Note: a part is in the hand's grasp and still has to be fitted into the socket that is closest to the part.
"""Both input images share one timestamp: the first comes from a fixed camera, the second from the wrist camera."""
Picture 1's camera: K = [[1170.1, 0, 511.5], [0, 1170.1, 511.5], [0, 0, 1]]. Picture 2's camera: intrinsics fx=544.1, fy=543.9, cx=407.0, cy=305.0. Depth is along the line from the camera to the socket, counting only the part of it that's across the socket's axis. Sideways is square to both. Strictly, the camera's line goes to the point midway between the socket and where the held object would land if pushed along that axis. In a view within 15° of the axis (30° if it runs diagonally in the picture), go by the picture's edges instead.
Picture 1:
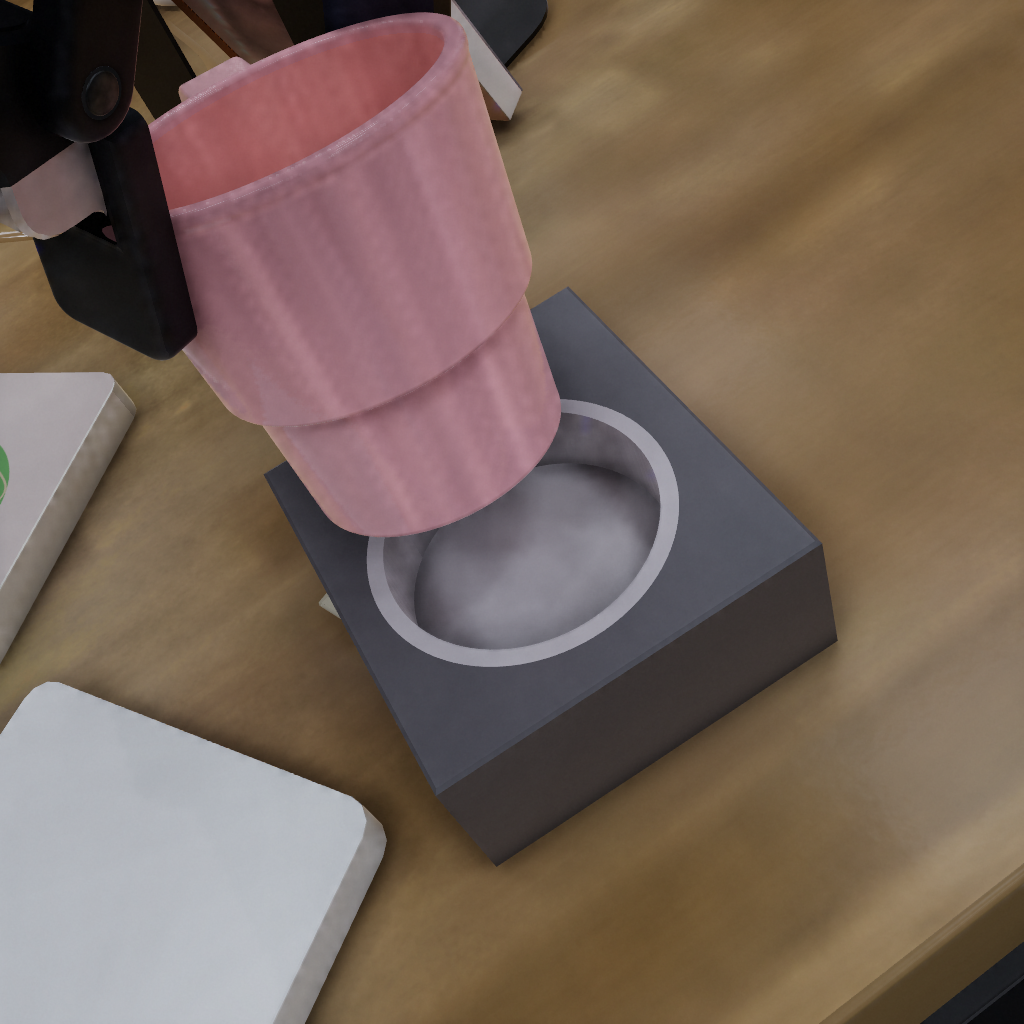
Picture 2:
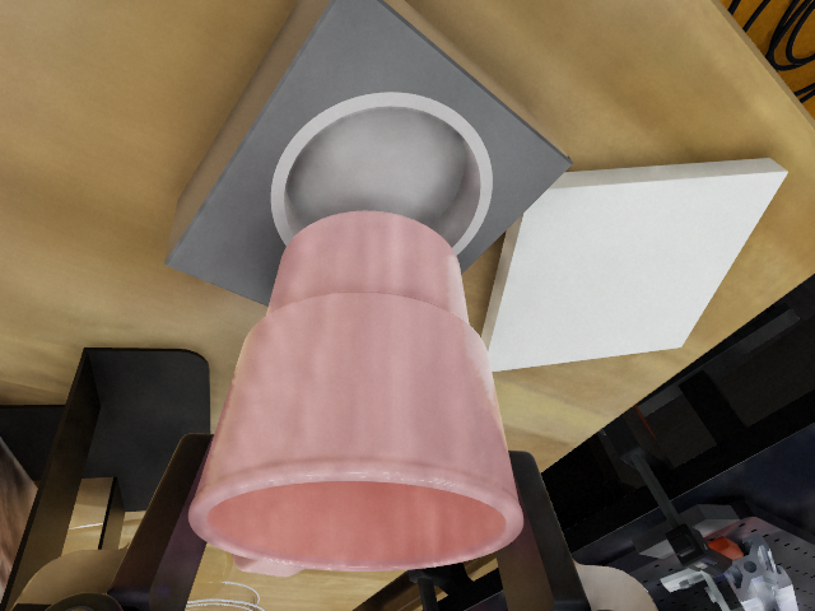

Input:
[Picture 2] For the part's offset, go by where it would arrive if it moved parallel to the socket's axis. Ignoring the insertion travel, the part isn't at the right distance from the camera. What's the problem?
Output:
It's too far from the camera.

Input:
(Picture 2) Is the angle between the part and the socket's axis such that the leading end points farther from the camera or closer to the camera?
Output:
Closer

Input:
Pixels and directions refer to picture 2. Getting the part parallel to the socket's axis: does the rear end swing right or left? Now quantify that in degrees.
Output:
Right, 12°

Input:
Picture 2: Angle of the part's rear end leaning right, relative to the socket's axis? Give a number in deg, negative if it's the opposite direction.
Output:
-12
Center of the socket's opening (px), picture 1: (517, 522)
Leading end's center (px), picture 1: (439, 449)
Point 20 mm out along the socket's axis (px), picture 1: (483, 453)
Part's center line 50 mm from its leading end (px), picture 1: (314, 204)
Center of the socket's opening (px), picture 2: (385, 202)
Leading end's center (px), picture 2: (371, 275)
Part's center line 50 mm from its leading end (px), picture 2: (362, 456)
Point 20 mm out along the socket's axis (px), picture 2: (398, 248)
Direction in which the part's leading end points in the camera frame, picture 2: [-0.01, -0.79, 0.61]
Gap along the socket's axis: 11.0 mm
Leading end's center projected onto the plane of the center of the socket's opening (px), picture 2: (365, 249)
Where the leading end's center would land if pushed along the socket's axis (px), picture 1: (459, 486)
